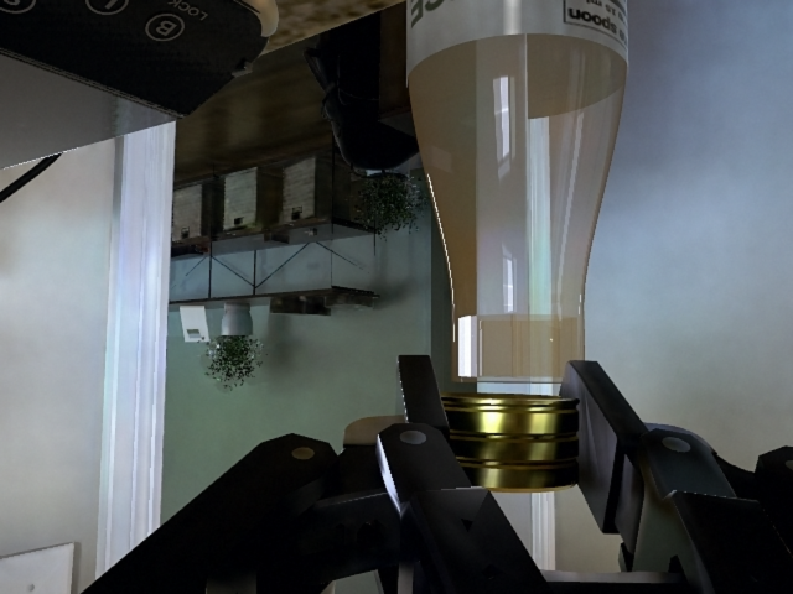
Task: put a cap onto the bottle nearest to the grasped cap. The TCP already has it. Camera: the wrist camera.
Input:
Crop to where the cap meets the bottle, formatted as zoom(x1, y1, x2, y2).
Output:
zoom(360, 270, 680, 590)
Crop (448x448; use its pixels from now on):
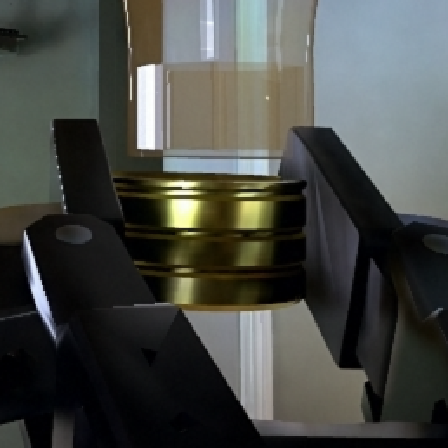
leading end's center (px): (196, 175)
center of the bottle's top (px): (219, 156)
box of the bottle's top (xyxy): [127, 154, 314, 159]
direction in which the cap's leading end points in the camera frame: [0.02, -1.00, 0.10]
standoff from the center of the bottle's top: 2.8 mm
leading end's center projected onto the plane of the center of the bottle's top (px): (196, 158)
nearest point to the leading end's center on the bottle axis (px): (220, 172)
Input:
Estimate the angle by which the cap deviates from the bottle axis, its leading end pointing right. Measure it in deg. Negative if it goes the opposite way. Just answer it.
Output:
1
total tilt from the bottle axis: 1 degree
